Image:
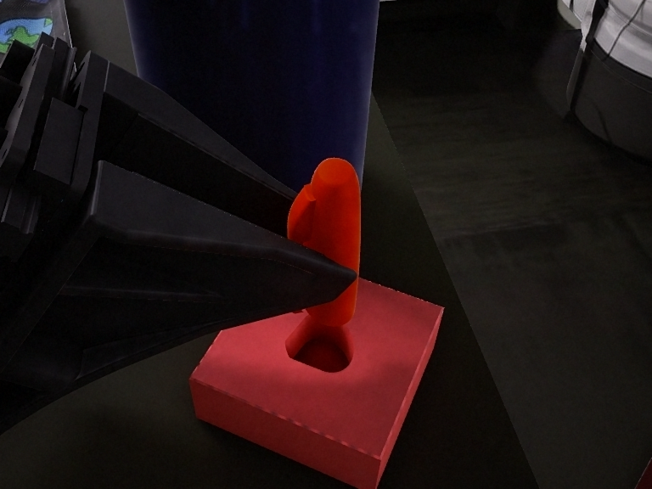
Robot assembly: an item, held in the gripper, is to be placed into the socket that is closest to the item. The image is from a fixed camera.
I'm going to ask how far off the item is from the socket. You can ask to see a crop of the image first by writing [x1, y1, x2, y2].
[170, 170, 460, 460]
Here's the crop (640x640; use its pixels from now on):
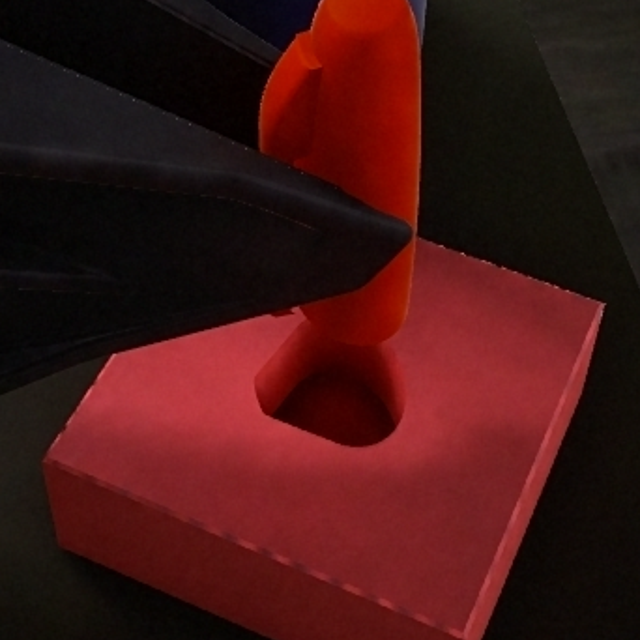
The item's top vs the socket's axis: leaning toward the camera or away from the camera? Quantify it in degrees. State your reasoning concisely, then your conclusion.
If it were straight, the item would be seen about 38° from end-on
It's seen about 43° from end-on
Its top leans 43 - 38 = 5° away from the camera, so its bottom points toward the camera
Answer: 5 degrees away
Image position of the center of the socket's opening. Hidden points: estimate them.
(337, 379)
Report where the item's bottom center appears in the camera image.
(341, 288)
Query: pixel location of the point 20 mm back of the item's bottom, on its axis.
(348, 185)
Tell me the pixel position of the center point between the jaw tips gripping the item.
(372, 209)
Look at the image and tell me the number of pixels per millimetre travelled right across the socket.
6.5
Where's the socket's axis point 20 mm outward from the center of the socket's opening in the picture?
(341, 298)
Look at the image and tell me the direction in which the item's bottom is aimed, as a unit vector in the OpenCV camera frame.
[-0.05, 0.74, 0.68]
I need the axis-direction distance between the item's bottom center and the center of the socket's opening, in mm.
22.5
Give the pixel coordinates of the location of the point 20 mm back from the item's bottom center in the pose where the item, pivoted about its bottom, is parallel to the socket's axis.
(346, 194)
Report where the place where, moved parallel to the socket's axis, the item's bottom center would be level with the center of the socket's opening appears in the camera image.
(336, 379)
